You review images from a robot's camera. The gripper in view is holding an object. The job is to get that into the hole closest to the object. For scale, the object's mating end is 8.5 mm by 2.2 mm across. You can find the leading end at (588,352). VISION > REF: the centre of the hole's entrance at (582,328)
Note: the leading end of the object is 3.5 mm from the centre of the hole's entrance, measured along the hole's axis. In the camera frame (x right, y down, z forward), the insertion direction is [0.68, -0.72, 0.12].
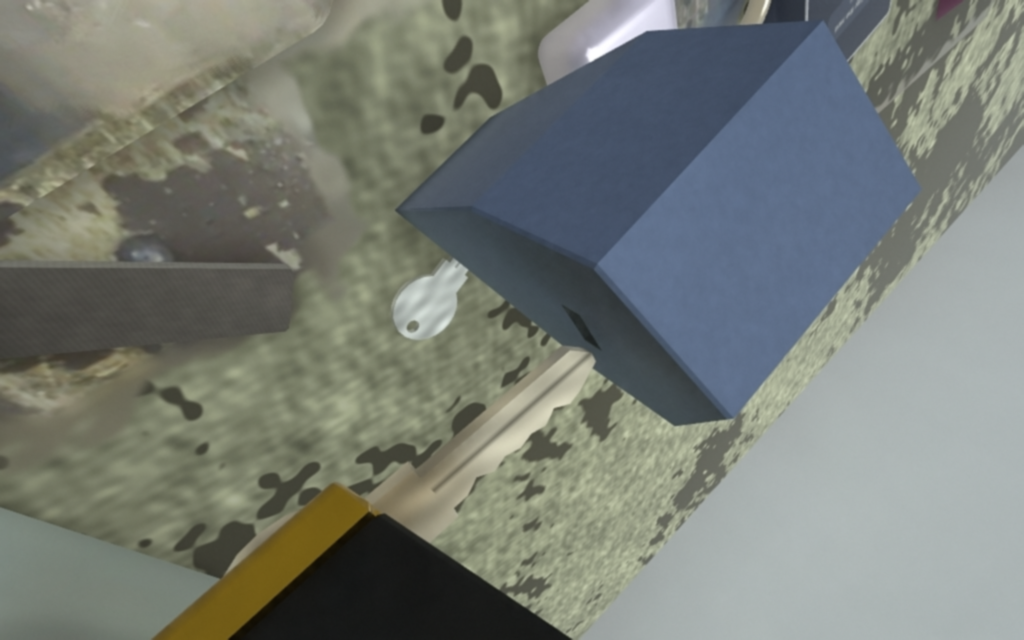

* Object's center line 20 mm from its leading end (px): (492,437)
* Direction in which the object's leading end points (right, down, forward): [0.76, -0.62, 0.22]
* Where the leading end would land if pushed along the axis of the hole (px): (602,336)
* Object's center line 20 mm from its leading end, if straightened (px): (502,448)
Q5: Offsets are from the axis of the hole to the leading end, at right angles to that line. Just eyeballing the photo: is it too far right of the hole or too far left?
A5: It's too far right.
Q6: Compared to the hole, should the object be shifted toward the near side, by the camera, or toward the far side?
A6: Toward the far side, 5.5 mm.
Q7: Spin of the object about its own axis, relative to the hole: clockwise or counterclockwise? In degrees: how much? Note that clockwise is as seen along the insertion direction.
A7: 11° counterclockwise
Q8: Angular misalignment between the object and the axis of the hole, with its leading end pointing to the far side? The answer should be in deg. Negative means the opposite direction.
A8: 7
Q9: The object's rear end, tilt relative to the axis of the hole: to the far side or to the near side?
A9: Near side
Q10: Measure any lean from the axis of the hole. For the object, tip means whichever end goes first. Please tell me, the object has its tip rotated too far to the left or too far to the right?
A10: Too far to the right.
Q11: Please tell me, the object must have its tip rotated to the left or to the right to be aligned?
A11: To the left.
